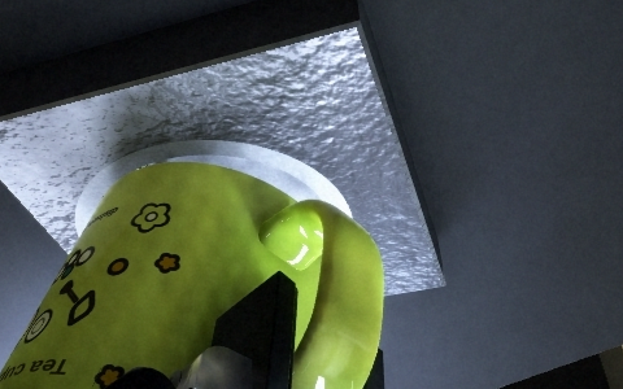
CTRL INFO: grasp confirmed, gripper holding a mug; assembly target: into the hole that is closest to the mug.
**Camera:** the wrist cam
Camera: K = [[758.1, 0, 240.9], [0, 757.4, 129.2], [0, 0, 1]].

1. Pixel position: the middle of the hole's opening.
(214, 234)

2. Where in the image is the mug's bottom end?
(217, 253)

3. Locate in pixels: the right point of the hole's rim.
(332, 242)

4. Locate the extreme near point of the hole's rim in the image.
(219, 155)

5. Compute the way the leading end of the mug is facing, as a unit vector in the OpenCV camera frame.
[0.26, -0.64, 0.72]

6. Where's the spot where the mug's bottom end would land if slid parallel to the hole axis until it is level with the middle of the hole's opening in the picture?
(220, 213)

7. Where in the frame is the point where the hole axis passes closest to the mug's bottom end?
(211, 275)

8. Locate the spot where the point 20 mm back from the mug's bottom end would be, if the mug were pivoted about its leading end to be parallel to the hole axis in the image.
(214, 307)

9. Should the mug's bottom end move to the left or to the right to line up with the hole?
left

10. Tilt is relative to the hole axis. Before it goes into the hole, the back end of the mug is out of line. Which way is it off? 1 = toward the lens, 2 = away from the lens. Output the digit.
1

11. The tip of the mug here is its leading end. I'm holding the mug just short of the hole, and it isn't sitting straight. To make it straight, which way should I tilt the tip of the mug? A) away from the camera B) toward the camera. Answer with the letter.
B

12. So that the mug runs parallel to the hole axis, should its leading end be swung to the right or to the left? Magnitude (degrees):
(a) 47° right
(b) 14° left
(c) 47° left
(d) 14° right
b

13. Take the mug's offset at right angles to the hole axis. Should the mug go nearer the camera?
No

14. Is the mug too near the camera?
Yes
